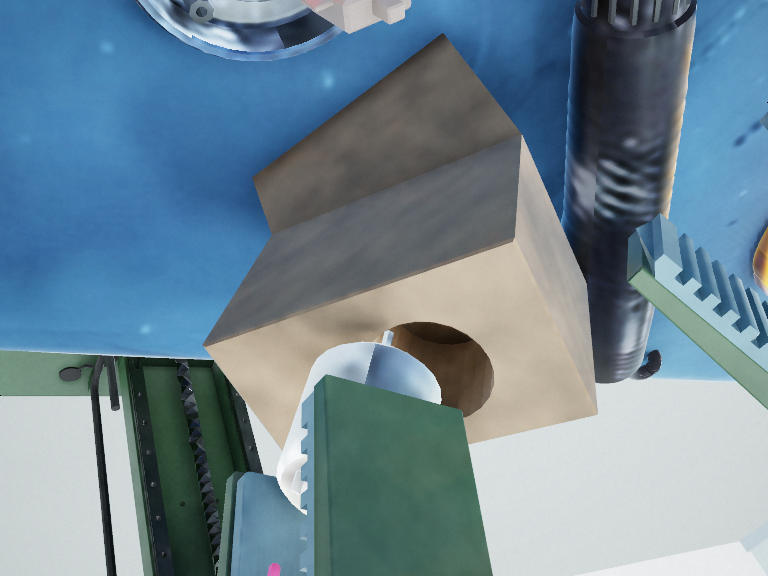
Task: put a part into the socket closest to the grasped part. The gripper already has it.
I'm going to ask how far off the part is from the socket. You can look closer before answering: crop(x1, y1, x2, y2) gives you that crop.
crop(160, 40, 550, 430)
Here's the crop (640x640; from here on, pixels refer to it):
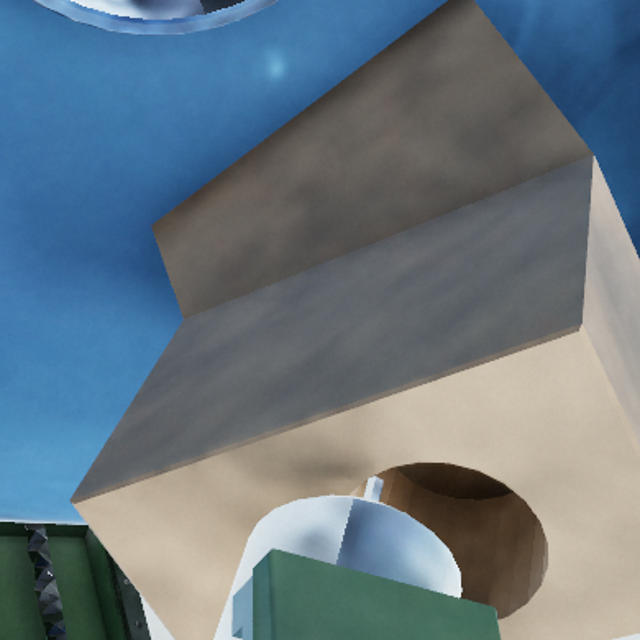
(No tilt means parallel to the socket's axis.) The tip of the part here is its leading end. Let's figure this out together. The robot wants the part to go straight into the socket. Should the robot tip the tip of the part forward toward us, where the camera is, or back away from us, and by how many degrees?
Back away from us, 8 degrees.
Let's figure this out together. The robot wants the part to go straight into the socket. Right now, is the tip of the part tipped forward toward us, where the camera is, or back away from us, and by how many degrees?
Forward toward us, 8 degrees.
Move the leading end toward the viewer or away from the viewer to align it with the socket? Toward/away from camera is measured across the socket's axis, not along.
Away
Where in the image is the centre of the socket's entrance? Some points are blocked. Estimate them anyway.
(440, 549)
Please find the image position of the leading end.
(375, 482)
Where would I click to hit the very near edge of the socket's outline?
(462, 465)
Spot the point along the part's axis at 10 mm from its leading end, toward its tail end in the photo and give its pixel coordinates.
(359, 545)
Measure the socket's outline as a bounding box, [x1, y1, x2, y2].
[334, 462, 548, 628]
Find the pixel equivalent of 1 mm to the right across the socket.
8.1
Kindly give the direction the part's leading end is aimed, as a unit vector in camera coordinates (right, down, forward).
[0.18, -0.66, 0.73]
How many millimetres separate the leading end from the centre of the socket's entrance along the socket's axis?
2.1 mm
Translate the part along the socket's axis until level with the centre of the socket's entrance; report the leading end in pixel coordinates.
(378, 471)
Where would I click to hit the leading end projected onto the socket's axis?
(438, 560)
